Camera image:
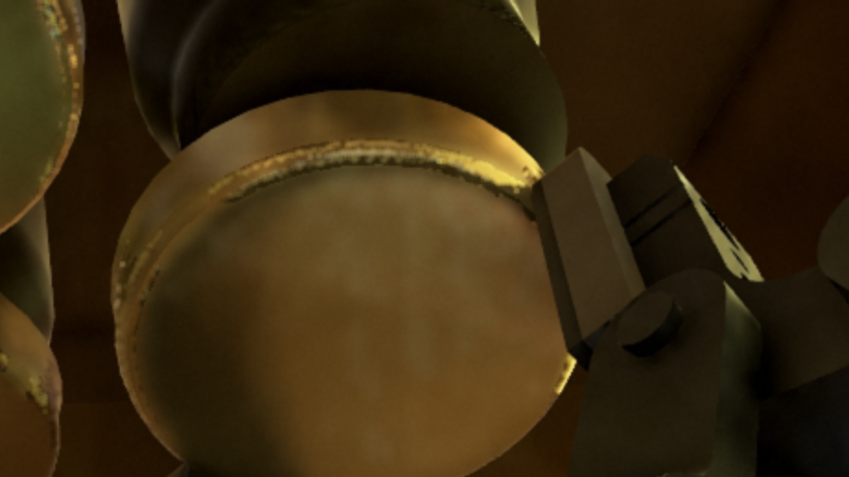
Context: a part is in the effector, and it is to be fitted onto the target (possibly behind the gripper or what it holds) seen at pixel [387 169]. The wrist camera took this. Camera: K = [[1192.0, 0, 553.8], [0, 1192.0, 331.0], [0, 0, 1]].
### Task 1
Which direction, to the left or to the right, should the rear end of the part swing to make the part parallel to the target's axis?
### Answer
right
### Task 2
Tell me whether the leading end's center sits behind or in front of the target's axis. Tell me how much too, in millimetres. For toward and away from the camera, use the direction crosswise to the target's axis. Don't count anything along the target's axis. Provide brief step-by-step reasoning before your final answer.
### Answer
Leading end at (353, 291), target at (387, 169)
Gap along the axis ≈ 8.2 mm
Pushed straight on, it lands at (337, 245)
Its miss has a component of 55.5 px away from the viewer
Scale that way ≈ 6.63 px/mm
Offset = 55.5 / 6.63 = 8.4 mm
=> 8.4 mm behind
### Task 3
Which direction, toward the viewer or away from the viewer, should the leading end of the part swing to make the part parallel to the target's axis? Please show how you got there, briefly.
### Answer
Leading end at (353, 291)
10 mm back along its center line: (363, 347)
If it were straight, that would be at (373, 354)
The difference has a component of 8.8 px toward the viewer
At about 6.32 px/mm, that's 8.8 / 6.32 = 1.4 mm
Its rear end leans asin(1.4 / 10) = 8° that way, so its leading end points away from the viewer
=> toward
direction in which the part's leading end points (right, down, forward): [-0.24, -0.62, 0.75]
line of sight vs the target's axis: 40°
